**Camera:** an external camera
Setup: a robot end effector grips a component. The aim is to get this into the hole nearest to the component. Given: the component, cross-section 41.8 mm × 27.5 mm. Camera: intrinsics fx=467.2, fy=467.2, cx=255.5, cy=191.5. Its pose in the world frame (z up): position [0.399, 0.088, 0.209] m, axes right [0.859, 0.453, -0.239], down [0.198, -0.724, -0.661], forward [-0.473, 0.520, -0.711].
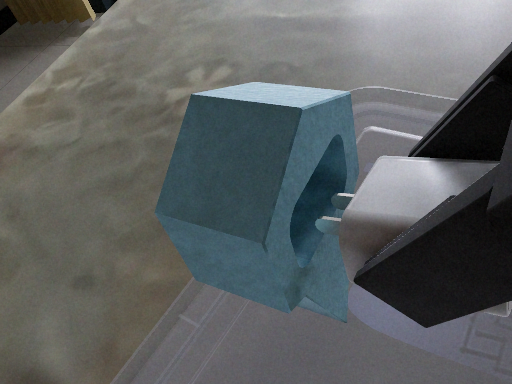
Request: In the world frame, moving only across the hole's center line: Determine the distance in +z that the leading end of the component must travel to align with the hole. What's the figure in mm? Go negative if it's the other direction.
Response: +6
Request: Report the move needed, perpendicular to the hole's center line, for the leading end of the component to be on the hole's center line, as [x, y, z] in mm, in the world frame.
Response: [0.0, 0.3, 5.6]
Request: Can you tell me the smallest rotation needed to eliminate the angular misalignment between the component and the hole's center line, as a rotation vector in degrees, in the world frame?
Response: [0, 9, 0]
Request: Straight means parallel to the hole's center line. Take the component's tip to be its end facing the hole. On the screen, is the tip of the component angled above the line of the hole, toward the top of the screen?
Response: No
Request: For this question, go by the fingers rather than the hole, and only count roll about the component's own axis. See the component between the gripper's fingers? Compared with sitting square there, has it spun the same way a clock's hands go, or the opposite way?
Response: It has spun the same way as a clock's hands, by 8°.
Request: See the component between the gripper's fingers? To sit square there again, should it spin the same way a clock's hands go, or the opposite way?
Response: It should spin the opposite way to a clock's hands, by 8°.
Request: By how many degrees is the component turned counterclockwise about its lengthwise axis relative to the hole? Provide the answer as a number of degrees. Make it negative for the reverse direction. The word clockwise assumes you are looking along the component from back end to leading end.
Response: -10
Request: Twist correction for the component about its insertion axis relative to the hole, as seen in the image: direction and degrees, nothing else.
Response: counterclockwise 10°
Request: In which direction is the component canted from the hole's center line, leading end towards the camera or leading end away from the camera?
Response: Away
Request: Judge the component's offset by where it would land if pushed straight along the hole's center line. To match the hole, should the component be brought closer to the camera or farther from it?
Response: Closer
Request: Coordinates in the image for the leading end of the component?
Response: (324, 211)
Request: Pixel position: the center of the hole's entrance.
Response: (321, 200)
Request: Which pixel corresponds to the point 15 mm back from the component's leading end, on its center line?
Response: (366, 217)
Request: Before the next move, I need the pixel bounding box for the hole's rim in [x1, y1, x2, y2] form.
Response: [289, 134, 346, 267]
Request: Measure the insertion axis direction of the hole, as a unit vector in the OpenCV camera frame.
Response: [-0.86, -0.20, 0.47]
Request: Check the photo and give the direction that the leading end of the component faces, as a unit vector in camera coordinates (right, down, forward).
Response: [-0.81, -0.09, 0.58]
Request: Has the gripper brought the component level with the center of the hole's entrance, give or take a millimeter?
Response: Yes
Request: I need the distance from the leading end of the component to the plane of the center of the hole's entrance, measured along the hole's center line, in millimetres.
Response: 0
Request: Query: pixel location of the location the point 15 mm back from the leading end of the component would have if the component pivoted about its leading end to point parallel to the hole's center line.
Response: (367, 221)
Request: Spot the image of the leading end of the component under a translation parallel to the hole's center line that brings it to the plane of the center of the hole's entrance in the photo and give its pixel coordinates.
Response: (323, 211)
